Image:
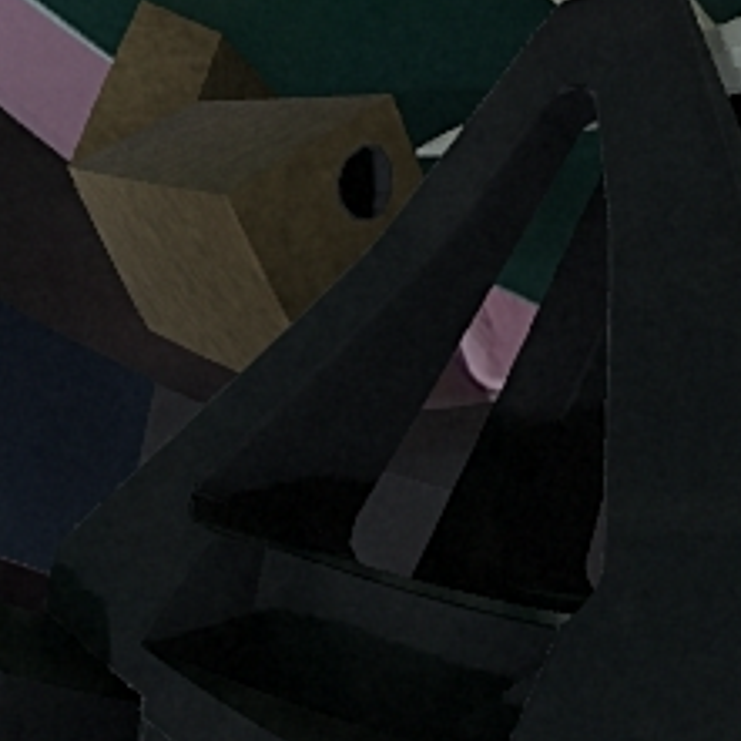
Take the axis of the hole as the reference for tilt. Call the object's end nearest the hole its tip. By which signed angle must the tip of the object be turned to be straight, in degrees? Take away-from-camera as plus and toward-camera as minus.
+6°
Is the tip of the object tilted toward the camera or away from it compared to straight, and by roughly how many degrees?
Toward the camera, 6°
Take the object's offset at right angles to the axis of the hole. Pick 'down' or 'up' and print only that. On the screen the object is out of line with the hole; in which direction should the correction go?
down
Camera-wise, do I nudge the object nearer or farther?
nearer
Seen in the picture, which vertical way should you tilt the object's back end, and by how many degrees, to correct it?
Down, 13°
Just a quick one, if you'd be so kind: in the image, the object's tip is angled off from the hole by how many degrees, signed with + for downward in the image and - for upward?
+13°
